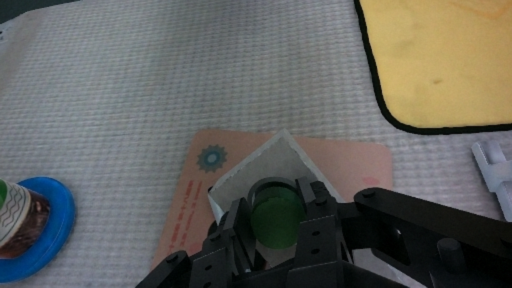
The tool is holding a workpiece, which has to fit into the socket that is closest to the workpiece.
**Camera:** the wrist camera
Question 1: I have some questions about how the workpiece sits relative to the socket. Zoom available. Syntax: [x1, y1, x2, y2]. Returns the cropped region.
[240, 150, 340, 250]
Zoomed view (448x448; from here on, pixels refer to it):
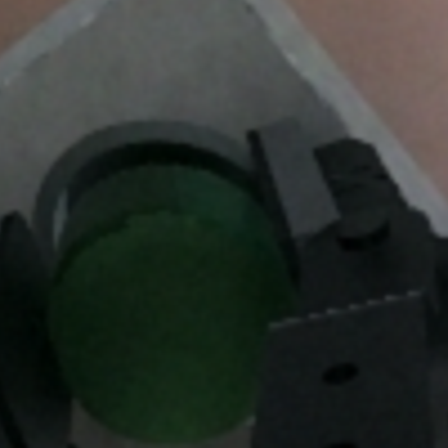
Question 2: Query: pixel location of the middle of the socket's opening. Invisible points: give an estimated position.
(166, 248)
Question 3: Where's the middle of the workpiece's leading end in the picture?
(166, 270)
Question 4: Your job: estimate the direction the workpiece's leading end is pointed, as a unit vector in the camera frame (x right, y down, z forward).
[0.05, -0.18, 0.98]
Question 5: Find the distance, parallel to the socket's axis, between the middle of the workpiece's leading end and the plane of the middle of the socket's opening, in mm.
2.8 mm
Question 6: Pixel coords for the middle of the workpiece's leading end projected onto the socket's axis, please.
(165, 257)
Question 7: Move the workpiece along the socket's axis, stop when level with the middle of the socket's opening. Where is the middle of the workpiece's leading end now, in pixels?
(168, 260)
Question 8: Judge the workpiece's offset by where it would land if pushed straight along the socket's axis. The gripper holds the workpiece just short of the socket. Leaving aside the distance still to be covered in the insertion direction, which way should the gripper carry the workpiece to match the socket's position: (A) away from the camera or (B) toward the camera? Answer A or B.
B
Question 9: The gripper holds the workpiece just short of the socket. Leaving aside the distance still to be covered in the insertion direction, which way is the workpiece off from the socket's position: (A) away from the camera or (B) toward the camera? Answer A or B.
A
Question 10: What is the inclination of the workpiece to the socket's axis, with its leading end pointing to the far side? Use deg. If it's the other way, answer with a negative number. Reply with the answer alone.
+3
